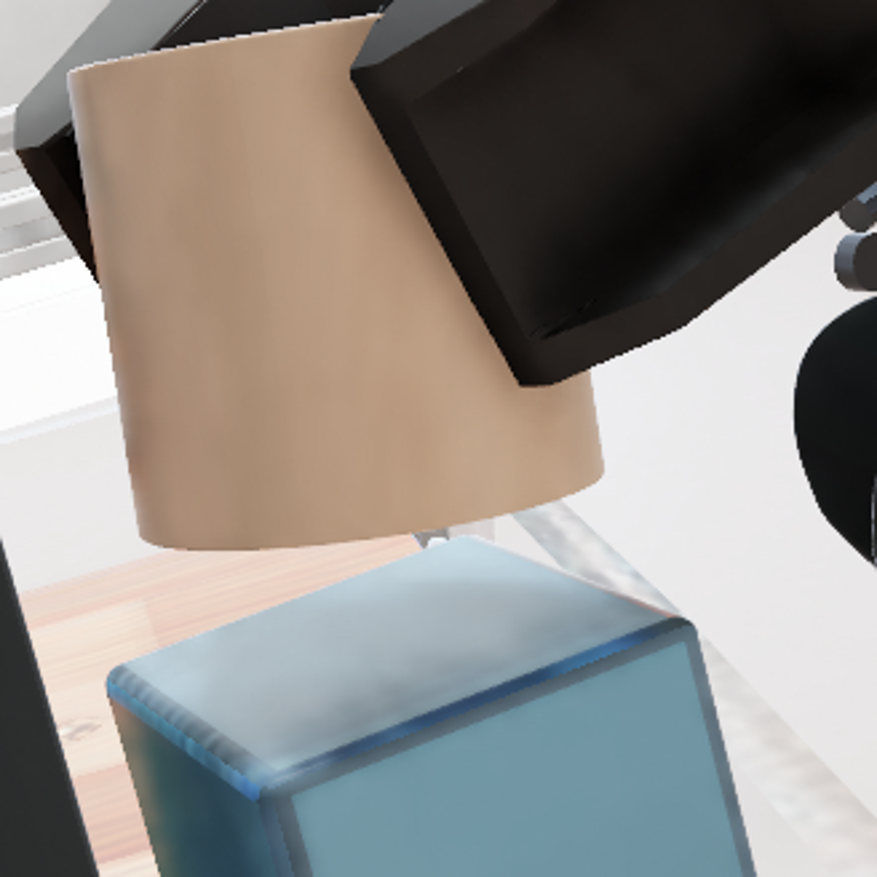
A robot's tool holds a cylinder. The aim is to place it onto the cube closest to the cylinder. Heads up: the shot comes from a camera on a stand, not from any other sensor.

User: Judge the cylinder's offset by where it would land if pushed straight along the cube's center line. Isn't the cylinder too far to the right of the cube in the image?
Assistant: Yes
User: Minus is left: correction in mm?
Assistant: -1.7 mm
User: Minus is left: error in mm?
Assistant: 1.7 mm
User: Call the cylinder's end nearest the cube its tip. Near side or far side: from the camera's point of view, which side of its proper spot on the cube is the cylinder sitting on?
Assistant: Near side
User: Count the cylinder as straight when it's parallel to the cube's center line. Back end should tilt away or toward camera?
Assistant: toward
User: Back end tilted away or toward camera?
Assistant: away
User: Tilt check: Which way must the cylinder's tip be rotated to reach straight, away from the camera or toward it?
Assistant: The tip must be rotated 8° away from the camera.
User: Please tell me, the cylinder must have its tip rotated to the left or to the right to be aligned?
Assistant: To the right.
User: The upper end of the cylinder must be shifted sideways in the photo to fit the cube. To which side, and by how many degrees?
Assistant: Left, 6°
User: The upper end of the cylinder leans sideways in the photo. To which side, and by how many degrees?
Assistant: Right, 6°
